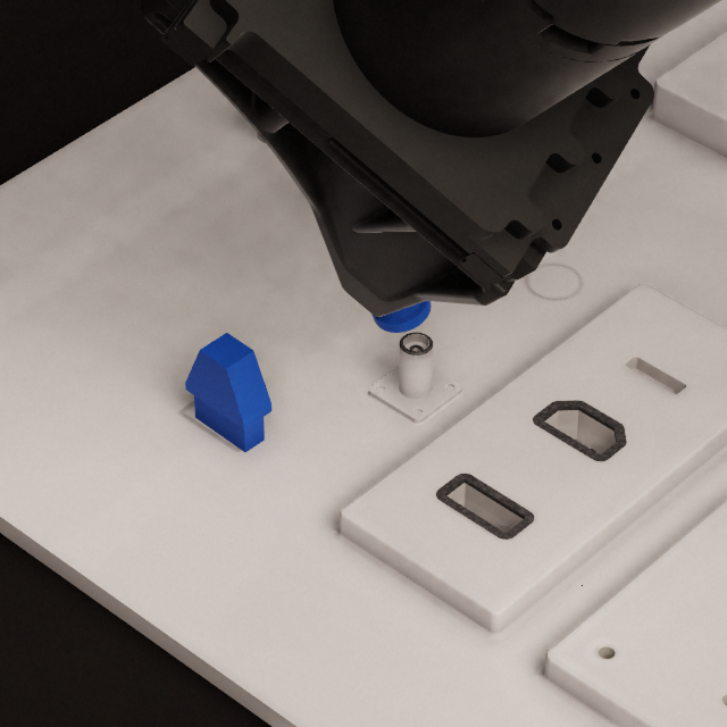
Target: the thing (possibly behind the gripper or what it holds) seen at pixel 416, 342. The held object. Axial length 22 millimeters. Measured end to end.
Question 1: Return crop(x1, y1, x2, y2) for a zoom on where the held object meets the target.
crop(340, 270, 480, 410)
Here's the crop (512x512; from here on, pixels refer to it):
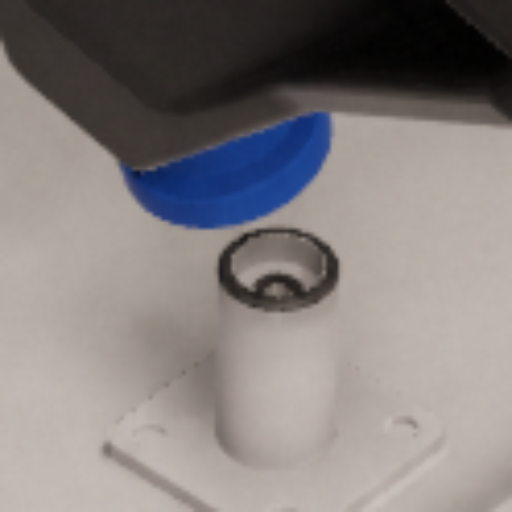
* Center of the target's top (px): (278, 264)
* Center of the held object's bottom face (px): (228, 150)
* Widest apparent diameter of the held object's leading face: 217 px
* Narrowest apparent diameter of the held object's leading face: 158 px
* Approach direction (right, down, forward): [0.00, 0.75, 0.66]
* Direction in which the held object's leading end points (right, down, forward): [0.23, 0.64, 0.73]
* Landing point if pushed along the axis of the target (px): (226, 302)
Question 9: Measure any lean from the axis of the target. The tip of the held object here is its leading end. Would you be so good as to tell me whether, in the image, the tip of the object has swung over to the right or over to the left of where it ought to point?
It has swung 13° over to the right.
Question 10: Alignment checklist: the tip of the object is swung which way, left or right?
right
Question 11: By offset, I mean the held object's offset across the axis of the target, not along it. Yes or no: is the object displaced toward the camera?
Yes
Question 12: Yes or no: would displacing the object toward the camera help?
No
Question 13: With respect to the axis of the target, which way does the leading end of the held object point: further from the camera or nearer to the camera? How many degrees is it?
Further, 8°
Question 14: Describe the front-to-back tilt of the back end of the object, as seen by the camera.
Leaning toward the camera
